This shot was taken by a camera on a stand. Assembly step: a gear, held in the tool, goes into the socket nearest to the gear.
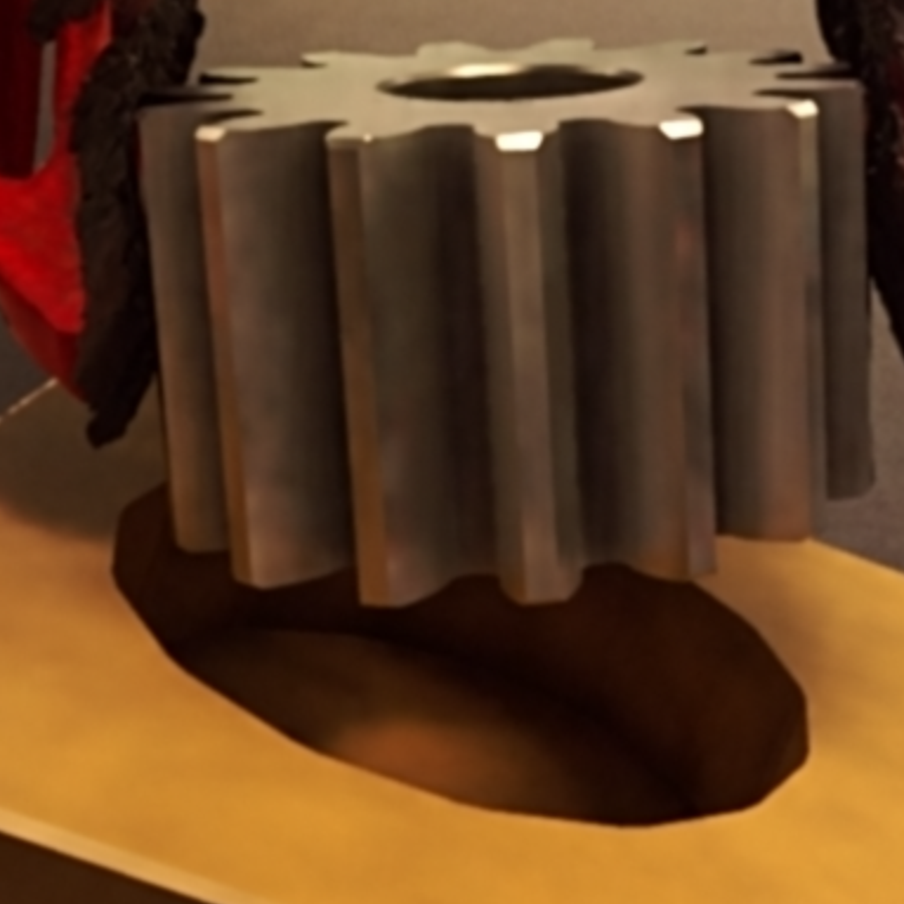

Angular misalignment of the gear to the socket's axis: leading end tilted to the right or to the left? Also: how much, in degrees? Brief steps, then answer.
Leading end at (533, 485)
20 mm back along its center line: (516, 168)
If it were straight, that would be at (644, 192)
The difference has a component of 129.0 px to the left
At about 16.89 px/mm, that's 129.0 / 16.89 = 7.6 mm
Its rear end leans asin(7.6 / 20) = 22° that way, so its leading end points to the right
Answer: Right, 22°
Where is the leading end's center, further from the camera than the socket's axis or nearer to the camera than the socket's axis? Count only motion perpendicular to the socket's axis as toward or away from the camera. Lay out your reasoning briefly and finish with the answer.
Leading end at (533, 485), socket at (478, 622)
Gap along the axis ≈ 8.8 mm
Pushed straight in, it lands at (486, 609)
Its miss has a component of 14.7 px further from the camera
Scale that way ≈ 6.82 px/mm
Offset = 14.7 / 6.82 = 2.2 mm
Answer: Further
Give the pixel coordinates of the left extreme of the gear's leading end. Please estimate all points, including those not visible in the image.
(180, 497)
